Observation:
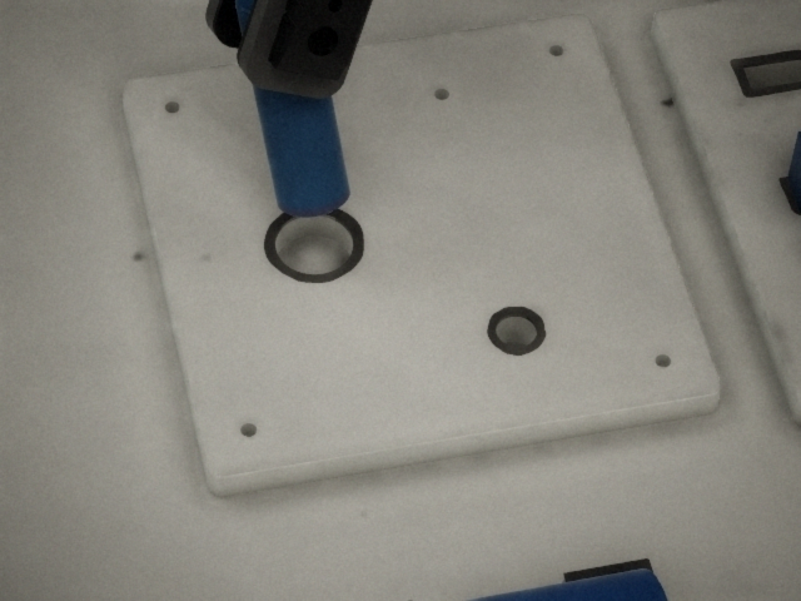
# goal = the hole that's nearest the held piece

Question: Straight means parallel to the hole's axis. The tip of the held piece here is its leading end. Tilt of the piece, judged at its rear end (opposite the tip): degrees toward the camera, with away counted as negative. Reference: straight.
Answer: -20°
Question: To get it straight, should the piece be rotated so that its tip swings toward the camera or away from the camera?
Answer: Away from the camera
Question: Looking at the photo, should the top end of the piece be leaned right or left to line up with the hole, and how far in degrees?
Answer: Right, 11°
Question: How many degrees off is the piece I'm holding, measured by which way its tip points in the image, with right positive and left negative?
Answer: 11°
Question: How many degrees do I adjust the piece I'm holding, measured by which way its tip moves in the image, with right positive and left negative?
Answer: -11°
